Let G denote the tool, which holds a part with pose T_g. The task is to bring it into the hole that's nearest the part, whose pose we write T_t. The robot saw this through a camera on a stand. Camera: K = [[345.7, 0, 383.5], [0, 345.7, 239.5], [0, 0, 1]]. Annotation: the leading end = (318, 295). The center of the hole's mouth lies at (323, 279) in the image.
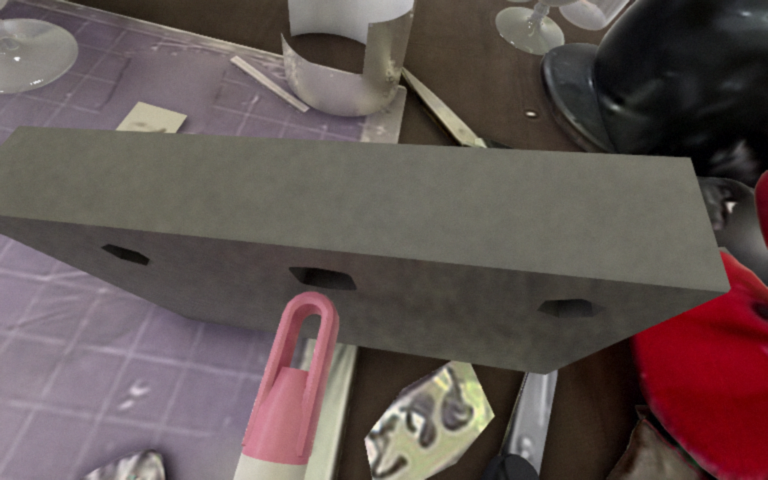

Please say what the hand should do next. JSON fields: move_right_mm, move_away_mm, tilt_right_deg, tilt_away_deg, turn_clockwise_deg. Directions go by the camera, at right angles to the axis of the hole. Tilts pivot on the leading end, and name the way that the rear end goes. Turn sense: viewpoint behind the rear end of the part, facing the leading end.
{"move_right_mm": 0.2, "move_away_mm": -2.8, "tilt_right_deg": 0, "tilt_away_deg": 0, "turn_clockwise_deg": 0}
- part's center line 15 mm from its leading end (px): (301, 361)
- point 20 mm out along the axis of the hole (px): (299, 368)
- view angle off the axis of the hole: 71 degrees
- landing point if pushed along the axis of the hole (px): (321, 282)
